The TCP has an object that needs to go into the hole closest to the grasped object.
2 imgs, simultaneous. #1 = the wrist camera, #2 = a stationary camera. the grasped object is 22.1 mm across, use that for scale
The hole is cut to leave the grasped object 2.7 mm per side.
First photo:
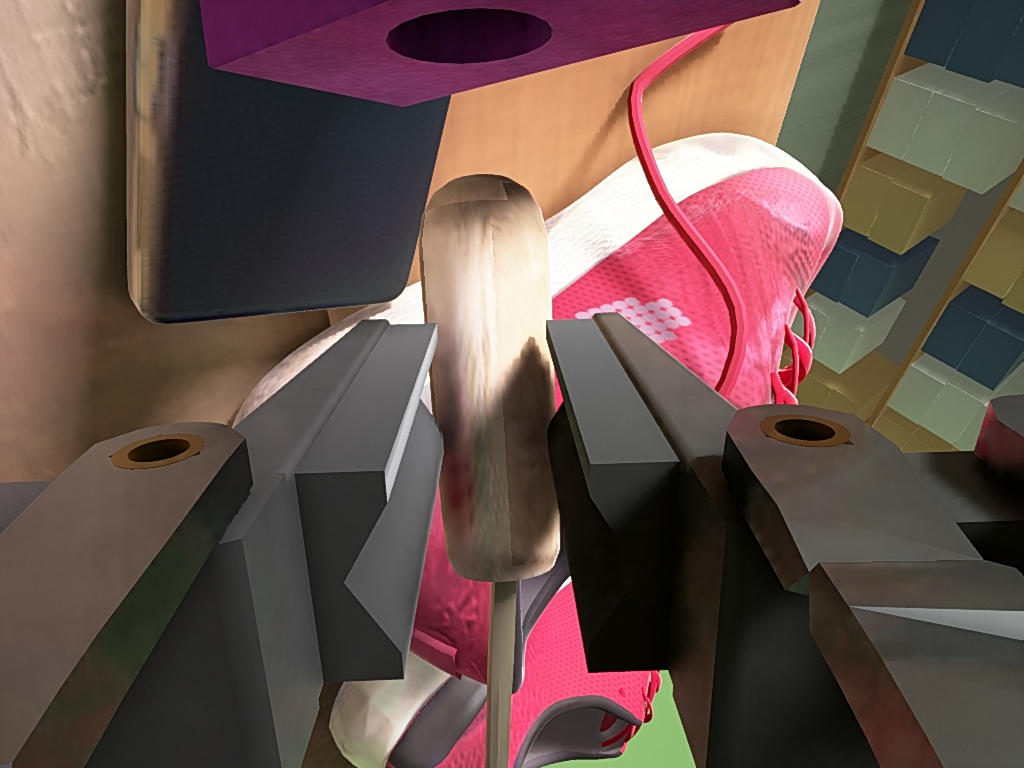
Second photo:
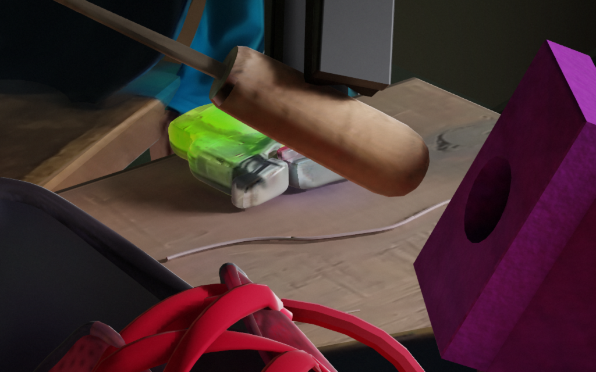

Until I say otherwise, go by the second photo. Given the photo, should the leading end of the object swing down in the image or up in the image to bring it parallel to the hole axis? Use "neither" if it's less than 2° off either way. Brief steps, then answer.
Leading end at [421, 174]
50 mm back along its center line: [275, 99]
If it were straight, that would be at [269, 122]
The difference has a component of 23.8 px up in the image
At about 3.45 px/mm, that's 23.8 / 3.45 = 6.9 mm
Its tail end leans asin(6.9 / 50) = 8° that way, so its leading end points down in the image
Final answer: Up
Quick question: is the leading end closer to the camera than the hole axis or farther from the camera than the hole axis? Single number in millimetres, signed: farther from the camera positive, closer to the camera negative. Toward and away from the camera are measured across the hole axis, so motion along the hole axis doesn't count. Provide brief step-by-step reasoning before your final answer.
The second photo: leading end at [421, 174], hole at [487, 199]
The first photo: leading end at [479, 179], hole at [469, 39]
Let g be the gap along the axis, d the offset away from the second photo's camera, and s the offset downward in the second photo
s ≈ -0.4 mm
In the second photo it looks 20.8 mm out along the axis: 0.91 g + 0.41 d = 20.8
In the first photo it looks 0.0 mm across the axis (right is positive): -0.9 d - 0.44 s = 0.0
Solving: g = 22.8 mm, d = 0.2 mm
Final answer: +0.2
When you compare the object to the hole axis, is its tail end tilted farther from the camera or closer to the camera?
Farther
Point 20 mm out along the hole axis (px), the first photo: [478, 163]
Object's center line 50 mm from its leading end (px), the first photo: [498, 467]
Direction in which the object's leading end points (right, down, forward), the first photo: [-0.06, -1.00, -0.03]
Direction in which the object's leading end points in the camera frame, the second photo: [0.86, 0.44, 0.25]
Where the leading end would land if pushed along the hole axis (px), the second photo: [487, 197]
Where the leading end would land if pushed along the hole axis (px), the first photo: [469, 38]
